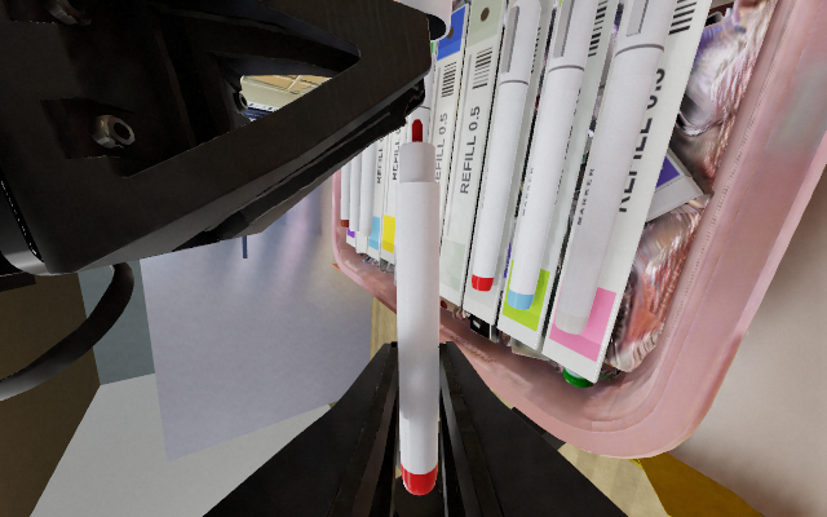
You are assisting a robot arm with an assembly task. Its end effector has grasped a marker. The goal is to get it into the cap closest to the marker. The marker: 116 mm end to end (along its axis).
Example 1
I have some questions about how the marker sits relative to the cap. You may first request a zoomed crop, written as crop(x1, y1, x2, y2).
crop(270, 0, 580, 310)
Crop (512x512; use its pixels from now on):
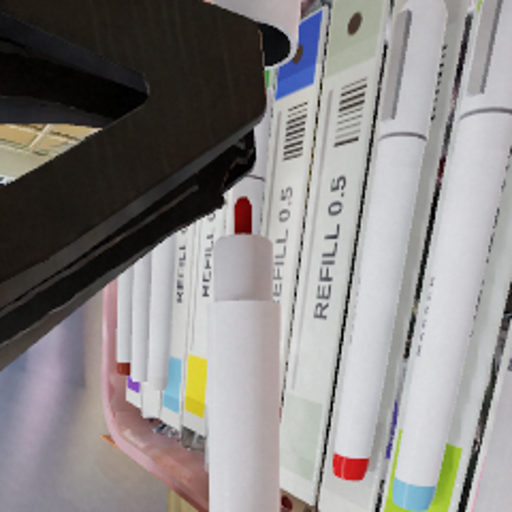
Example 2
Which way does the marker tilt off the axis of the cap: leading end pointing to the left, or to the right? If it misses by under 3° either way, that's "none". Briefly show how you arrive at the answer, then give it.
Leading end at [242, 196]
50 mm back along its center line: [244, 481]
If it were straight, that would be at [221, 477]
The difference has a component of 22.5 px to the right
At about 5.3 px/mm, that's 22.5 / 5.3 = 4.2 mm
Its tail end leans asin(4.2 / 50) = 5° that way, so its leading end points to the left
Answer: left
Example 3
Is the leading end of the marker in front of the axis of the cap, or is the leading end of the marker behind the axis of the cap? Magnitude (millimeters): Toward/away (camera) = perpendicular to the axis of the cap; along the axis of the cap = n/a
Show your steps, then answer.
Leading end at [242, 196], cap at [252, 46]
Gap along the axis ≈ 19.4 mm
Pushed straight in, it lands at [252, 68]
Its miss has a component of 22.3 px away from the viewer
Scale that way ≈ 3.68 px/mm
Offset = 22.3 / 3.68 = 6.1 mm
Answer: behind, 6.1 mm
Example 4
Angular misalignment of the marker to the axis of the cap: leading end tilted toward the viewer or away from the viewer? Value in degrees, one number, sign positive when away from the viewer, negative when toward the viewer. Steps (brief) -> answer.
Leading end at [242, 196]
50 mm back along its center line: [244, 481]
If it were straight, that would be at [221, 477]
The difference has a component of 3.8 px toward the viewer
At about 1.6 px/mm, that's 3.8 / 1.6 = 2.4 mm
Its tail end leans asin(2.4 / 50) = 3° that way, so its leading end points away from the viewer
Answer: 3
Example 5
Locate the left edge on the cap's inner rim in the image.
[214, 42]
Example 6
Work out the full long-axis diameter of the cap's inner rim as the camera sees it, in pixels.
77 px
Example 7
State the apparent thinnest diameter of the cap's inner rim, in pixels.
46 px
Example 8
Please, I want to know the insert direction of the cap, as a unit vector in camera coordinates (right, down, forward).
[0.08, -0.98, -0.19]
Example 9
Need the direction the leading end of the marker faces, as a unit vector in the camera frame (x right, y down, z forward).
[-0.01, -0.99, -0.15]
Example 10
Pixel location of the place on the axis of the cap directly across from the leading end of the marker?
[242, 185]
